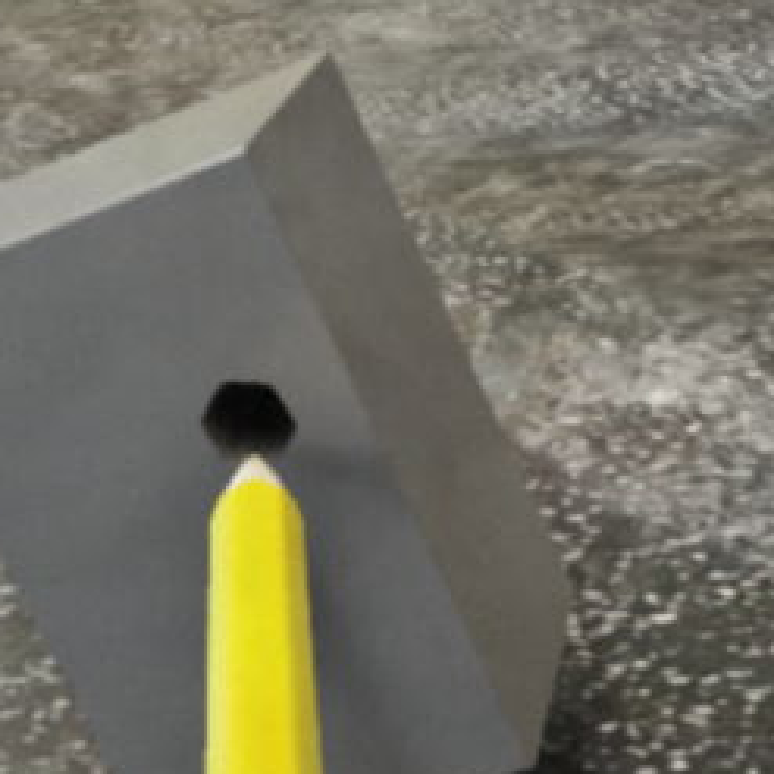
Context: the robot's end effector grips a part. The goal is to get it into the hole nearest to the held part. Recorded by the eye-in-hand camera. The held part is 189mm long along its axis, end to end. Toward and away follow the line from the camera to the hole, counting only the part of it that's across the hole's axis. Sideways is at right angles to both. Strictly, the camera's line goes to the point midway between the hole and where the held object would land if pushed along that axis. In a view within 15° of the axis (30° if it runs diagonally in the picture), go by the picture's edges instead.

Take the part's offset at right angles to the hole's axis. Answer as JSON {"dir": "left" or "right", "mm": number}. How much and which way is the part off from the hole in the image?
{"dir": "right", "mm": 1.8}
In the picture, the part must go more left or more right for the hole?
More left
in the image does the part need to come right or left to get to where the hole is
left
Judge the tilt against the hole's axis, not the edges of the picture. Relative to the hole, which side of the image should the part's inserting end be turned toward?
Right
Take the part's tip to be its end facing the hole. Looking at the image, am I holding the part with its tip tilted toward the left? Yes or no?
Yes
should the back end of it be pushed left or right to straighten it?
left
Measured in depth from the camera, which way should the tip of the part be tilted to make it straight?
Toward the camera
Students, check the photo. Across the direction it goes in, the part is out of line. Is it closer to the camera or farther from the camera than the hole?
Farther
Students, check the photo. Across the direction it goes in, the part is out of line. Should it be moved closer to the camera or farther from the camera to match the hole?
Closer
